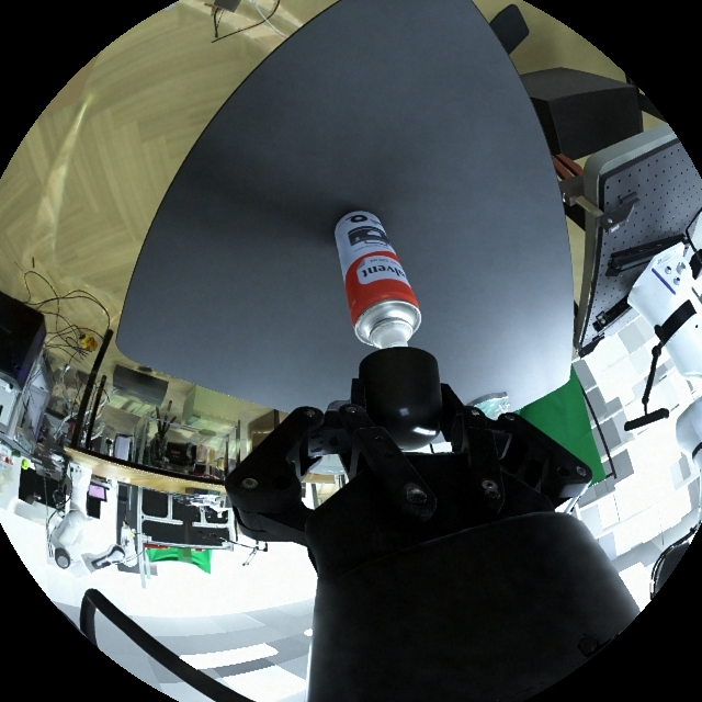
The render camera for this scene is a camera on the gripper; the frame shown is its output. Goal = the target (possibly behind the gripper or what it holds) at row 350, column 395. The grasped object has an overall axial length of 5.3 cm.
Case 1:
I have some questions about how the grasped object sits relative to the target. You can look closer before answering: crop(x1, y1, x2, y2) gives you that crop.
crop(320, 330, 460, 470)
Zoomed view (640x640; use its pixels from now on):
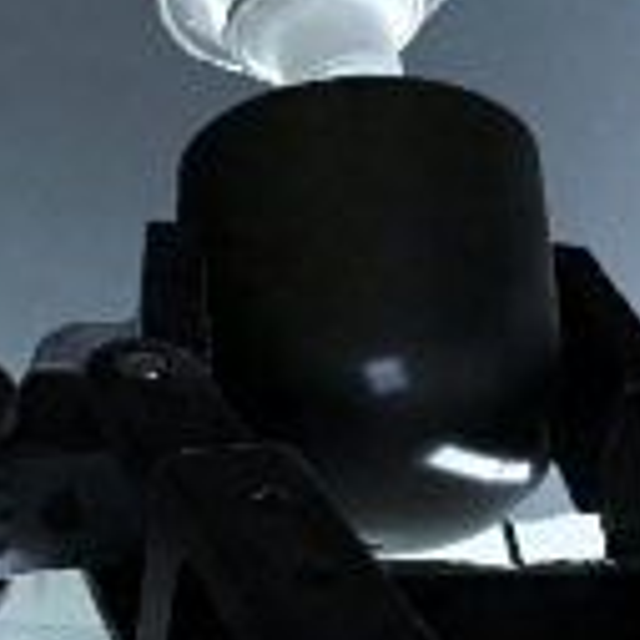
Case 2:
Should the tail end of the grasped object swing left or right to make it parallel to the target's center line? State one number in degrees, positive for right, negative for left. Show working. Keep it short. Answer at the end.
Leading end at [359, 178]
50 mm back along its center line: [370, 521]
If it were straight, that would be at [445, 512]
The difference has a component of 74.9 px left
At about 7.97 px/mm, that's 74.9 / 7.97 = 9.4 mm
Its tail end leans asin(9.4 / 50) = 11° that way, so its leading end points right
=> 11
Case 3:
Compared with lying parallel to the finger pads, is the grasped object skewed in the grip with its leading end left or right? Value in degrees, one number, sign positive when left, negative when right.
0
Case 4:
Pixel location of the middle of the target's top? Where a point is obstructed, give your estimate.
[347, 94]
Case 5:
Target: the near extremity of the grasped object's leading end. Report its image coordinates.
[331, 75]
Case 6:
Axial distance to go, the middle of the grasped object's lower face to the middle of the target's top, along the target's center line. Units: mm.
14.6 mm
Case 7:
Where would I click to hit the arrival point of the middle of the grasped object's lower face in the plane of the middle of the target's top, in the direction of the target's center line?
[336, 95]
